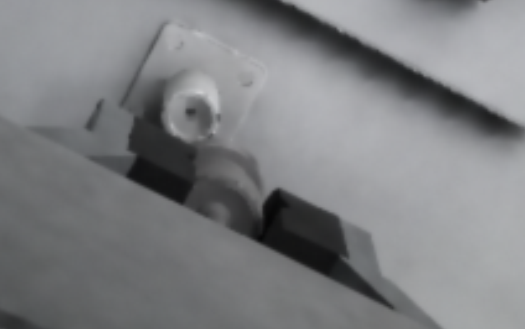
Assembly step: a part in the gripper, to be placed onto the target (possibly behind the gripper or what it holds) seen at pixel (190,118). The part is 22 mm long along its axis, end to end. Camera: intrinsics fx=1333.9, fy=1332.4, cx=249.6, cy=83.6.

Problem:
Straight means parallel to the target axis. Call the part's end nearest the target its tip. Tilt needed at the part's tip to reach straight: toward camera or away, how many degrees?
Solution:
Away, 4°

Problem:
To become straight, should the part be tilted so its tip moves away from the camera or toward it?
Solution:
It should be tilted so its tip moves away from the camera.

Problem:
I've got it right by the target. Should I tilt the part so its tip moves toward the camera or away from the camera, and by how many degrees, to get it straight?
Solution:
Tip away from the camera, 4°

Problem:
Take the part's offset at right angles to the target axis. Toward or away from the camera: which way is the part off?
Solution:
Away from the camera

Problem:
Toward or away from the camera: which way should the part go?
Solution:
Toward the camera

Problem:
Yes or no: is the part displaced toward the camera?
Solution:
No

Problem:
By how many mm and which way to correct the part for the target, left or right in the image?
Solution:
3.2 mm left

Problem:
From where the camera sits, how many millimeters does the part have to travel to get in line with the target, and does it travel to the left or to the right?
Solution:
3.2 mm, to the left

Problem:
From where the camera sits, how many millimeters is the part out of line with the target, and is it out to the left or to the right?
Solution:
3.2 mm, to the right
